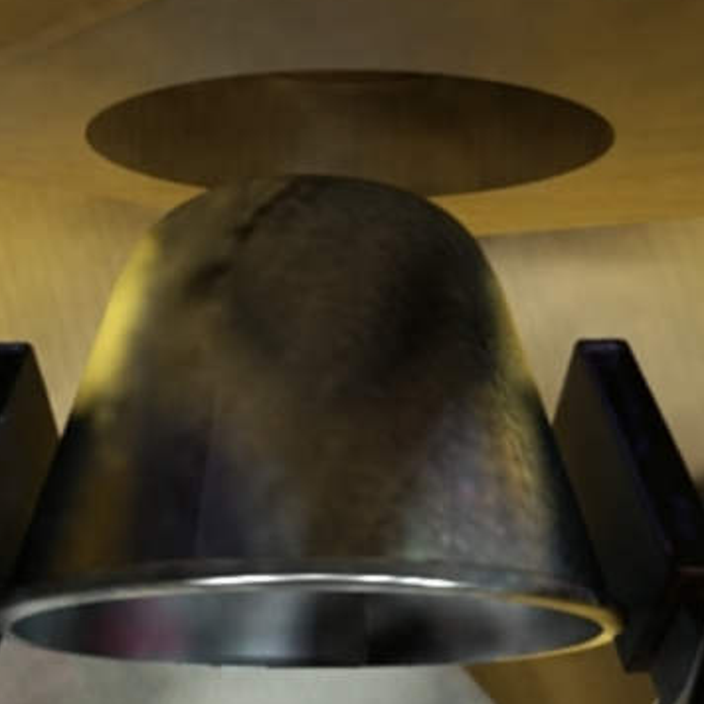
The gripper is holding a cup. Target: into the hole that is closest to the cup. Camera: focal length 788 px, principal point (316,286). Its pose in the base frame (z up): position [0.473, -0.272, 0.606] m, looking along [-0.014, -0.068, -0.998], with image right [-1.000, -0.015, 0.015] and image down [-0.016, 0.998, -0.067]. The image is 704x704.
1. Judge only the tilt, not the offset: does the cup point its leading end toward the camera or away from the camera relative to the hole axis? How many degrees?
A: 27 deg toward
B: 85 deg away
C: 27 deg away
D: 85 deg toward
C
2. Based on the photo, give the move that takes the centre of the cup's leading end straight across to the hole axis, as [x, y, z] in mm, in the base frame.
[-4.6, 0.0, 25.9]
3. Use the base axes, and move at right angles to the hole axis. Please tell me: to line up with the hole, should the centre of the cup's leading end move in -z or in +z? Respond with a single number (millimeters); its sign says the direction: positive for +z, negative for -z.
25.9
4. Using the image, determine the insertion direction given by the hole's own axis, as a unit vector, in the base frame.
[0.00, -1.00, 0.00]
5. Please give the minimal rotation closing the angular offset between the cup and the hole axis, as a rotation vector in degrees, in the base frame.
[-27, 0, 0]
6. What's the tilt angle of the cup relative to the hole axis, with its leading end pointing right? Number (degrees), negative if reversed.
-1
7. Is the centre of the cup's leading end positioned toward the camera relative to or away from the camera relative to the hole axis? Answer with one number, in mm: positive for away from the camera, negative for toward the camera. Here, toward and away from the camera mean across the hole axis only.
25.7
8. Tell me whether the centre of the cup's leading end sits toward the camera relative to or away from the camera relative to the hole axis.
Away
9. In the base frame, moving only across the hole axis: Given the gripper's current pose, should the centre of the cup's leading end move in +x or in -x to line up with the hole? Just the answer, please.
-x
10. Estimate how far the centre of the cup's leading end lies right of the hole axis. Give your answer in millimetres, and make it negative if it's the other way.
-5.3
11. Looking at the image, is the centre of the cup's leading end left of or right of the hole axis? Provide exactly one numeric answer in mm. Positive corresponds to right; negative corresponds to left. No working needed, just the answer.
-5.3
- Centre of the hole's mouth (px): (346,155)
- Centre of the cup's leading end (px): (309,275)
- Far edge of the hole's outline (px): (341,200)
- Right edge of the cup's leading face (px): (479,275)
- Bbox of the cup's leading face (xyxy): [137, 166, 481, 350]
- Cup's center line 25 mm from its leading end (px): (308,417)
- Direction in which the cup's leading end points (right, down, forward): [0.00, -0.86, 0.51]
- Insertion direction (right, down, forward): [0.02, -1.00, 0.07]
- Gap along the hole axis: 14.3 mm
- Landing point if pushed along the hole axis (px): (310,190)
